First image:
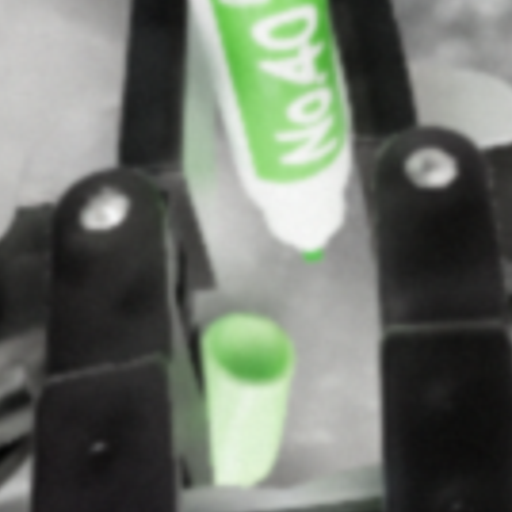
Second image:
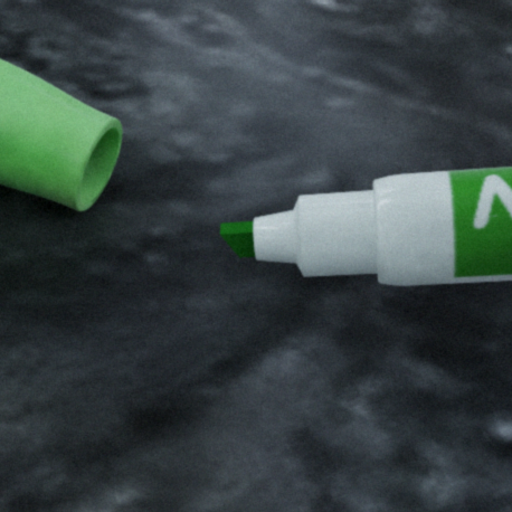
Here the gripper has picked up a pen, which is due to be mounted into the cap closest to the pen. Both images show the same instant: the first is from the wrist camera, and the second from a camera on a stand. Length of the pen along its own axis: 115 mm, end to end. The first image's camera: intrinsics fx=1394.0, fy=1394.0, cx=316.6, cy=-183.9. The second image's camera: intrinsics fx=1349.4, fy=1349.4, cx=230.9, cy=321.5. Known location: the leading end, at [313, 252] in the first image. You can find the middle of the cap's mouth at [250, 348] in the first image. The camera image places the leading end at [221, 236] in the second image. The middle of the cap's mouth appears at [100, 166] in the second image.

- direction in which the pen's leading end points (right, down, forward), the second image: [-0.99, 0.05, 0.10]
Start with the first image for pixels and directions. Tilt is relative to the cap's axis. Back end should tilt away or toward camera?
away
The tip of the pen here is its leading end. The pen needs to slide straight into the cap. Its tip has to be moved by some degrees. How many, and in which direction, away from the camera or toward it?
23 degrees, toward the camera.
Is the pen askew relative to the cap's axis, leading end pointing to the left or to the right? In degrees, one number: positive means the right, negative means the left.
14
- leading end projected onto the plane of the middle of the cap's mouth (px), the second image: [85, 177]
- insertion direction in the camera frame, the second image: [-0.90, -0.40, 0.17]
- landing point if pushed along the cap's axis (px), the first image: [281, 357]
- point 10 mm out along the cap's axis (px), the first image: [262, 304]
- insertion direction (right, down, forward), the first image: [-0.23, 0.88, 0.42]
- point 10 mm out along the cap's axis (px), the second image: [156, 190]
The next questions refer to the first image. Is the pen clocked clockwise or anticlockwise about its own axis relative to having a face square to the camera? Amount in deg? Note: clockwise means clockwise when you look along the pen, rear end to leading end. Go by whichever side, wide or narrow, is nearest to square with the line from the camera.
clockwise, 8°
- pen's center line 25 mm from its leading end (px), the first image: [295, 170]
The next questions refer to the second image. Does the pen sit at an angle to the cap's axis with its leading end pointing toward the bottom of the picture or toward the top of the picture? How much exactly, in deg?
down, 27°
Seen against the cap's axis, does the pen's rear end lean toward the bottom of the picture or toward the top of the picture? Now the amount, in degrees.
up, 27°
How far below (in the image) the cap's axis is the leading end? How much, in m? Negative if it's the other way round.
0.0025
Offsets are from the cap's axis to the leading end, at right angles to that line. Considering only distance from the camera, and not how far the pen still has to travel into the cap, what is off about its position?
It is too close to the camera
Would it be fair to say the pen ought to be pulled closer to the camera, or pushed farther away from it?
pushed
